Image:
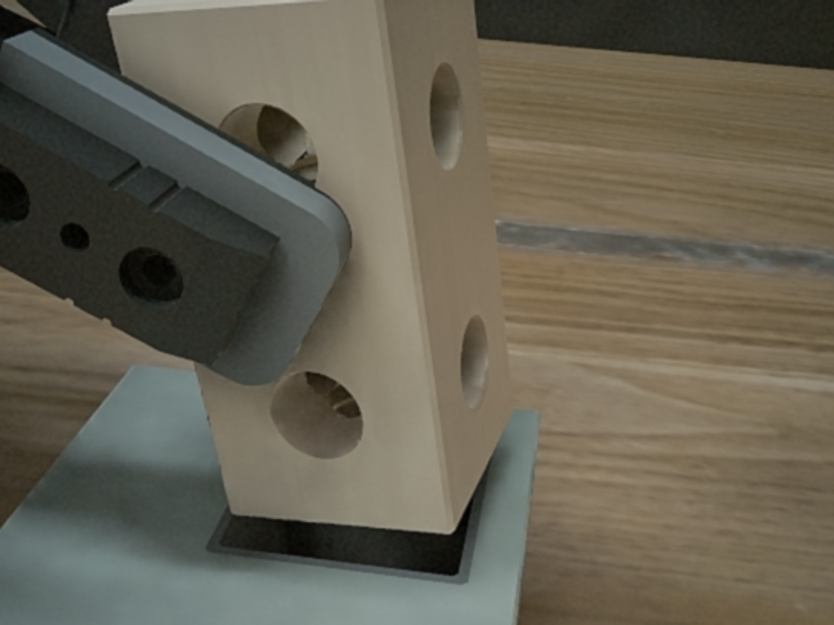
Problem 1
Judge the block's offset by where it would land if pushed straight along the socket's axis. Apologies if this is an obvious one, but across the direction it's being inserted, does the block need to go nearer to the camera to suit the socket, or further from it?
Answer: further

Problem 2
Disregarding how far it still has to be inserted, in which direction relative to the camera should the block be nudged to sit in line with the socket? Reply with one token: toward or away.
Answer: away

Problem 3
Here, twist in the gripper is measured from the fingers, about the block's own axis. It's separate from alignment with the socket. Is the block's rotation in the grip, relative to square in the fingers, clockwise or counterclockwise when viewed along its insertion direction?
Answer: Clockwise

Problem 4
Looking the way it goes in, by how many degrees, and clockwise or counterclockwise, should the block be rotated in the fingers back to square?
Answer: It should be rotated 7° counterclockwise back to square.

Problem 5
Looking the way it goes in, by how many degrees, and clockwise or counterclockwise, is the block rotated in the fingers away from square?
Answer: It's rotated 7° clockwise away from square.

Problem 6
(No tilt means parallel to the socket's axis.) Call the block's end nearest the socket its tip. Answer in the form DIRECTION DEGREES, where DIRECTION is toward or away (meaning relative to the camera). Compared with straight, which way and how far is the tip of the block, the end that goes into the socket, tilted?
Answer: toward 4

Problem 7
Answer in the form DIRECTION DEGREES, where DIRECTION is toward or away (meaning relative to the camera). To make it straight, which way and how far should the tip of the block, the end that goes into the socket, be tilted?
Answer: away 4

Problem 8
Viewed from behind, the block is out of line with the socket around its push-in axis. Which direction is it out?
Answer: Clockwise

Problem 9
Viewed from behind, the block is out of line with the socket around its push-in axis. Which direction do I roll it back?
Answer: Counterclockwise

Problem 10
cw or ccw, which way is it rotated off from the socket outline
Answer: cw

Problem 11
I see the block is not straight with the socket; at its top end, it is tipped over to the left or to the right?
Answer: It is tipped to the left.

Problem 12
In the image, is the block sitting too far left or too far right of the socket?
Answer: Right

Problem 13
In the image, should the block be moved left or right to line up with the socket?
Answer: Left
